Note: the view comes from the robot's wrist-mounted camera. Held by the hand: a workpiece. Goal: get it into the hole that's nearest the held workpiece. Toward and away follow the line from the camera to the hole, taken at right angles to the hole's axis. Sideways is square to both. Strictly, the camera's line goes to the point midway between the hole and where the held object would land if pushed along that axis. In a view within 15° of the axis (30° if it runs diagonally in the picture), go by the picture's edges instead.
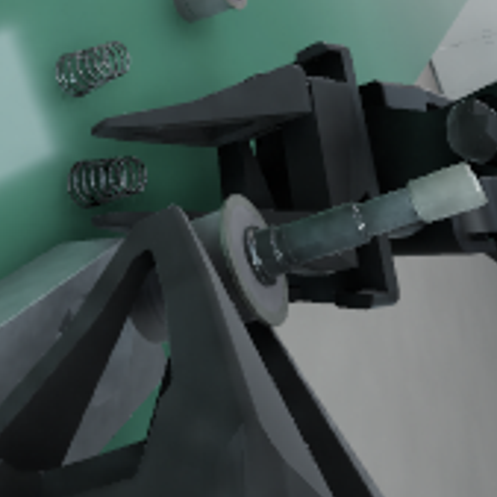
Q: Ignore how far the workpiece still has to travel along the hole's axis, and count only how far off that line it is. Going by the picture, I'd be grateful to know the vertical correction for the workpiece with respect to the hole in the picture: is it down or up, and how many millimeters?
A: Down, 13 mm

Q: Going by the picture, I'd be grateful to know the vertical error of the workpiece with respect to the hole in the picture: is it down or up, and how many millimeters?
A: Up, 13 mm

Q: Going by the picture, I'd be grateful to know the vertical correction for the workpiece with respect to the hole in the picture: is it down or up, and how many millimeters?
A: Down, 13 mm

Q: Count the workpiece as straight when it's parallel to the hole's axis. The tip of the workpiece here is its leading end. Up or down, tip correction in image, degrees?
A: Up 14°

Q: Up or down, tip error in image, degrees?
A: Down 14°

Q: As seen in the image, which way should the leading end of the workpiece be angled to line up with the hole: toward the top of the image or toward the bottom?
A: top

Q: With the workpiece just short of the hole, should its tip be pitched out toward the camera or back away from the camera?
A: Back away from the camera
